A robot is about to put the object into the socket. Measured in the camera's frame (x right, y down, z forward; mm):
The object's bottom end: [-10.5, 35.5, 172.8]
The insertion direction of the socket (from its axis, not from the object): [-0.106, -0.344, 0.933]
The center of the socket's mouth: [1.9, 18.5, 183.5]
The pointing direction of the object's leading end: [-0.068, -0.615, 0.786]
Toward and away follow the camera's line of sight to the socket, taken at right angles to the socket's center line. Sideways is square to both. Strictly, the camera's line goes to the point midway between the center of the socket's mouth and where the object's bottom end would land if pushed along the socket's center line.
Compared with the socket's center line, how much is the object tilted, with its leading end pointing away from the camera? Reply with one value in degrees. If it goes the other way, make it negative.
-17
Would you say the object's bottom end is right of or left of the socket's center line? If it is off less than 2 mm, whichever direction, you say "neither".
Left
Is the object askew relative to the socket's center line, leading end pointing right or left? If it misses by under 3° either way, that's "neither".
Right
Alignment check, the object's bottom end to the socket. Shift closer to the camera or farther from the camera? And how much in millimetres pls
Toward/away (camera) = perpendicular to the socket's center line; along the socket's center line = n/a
10 mm closer
